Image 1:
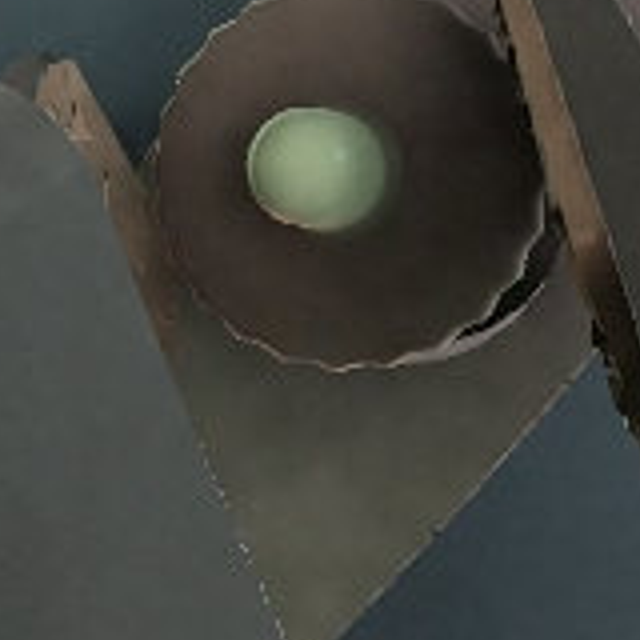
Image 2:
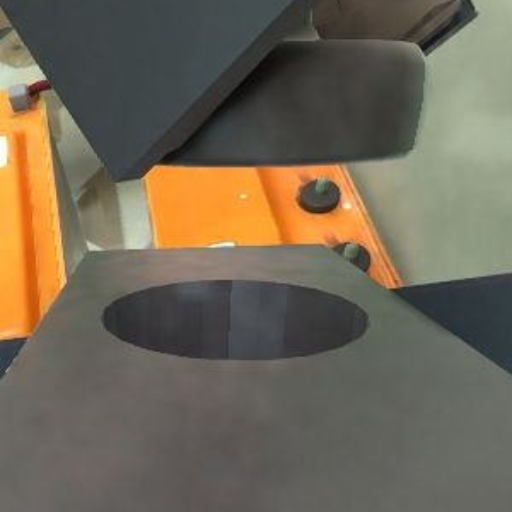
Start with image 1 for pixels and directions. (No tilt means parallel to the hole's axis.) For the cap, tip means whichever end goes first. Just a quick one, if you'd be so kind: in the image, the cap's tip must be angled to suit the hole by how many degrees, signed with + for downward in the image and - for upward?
-2.3°
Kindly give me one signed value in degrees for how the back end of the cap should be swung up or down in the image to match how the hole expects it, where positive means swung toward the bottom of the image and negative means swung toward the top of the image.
+2.3°
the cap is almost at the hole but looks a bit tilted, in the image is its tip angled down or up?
its tip is angled down.
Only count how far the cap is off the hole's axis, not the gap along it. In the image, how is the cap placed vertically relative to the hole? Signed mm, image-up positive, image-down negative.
+2.8 mm
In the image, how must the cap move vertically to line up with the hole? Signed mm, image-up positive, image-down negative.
-2.8 mm
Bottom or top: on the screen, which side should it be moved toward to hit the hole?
bottom
